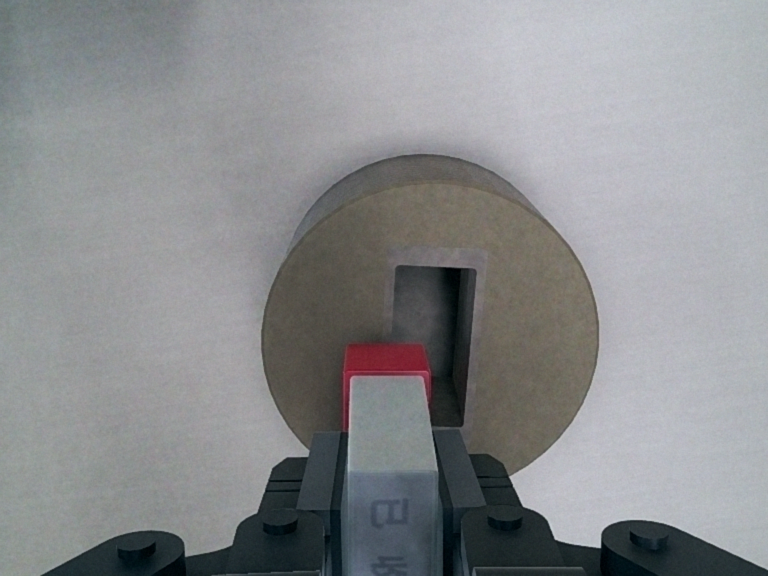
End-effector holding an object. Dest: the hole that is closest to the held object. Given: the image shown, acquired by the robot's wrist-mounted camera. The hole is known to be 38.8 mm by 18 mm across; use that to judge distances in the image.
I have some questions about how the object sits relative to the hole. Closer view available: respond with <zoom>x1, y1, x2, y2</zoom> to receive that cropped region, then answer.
<zoom>150, 106, 620, 576</zoom>
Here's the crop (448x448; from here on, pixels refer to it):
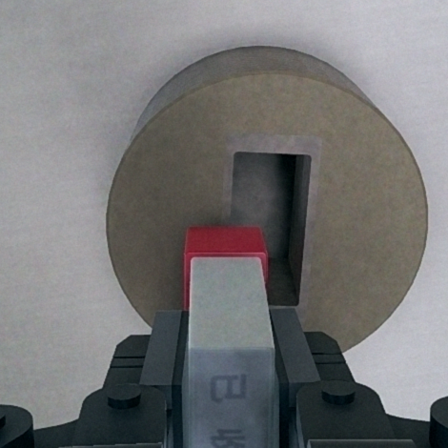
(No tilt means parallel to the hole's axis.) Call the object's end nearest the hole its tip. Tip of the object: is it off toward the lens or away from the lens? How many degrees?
Away from the lens, 7°
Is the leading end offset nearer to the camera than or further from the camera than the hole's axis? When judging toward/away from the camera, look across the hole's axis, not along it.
Further
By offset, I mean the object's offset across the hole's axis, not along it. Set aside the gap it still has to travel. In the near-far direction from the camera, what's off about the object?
It's too far from the camera.
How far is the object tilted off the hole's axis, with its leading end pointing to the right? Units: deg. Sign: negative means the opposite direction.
-1
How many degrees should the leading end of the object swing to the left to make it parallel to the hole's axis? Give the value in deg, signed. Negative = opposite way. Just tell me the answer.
-1
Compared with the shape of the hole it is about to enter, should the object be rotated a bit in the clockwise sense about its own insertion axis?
Yes
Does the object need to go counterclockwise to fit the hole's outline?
No
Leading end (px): [223, 303]
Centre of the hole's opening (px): [267, 231]
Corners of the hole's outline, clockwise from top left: [234, 151], [311, 154], [298, 306], [225, 303]
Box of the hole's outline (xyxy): [225, 151, 311, 306]
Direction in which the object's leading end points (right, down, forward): [-0.02, -0.18, 0.98]
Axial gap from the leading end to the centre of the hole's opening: 4.1 mm
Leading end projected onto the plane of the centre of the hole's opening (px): [223, 295]
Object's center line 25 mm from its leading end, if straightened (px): [224, 358]
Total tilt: 7°
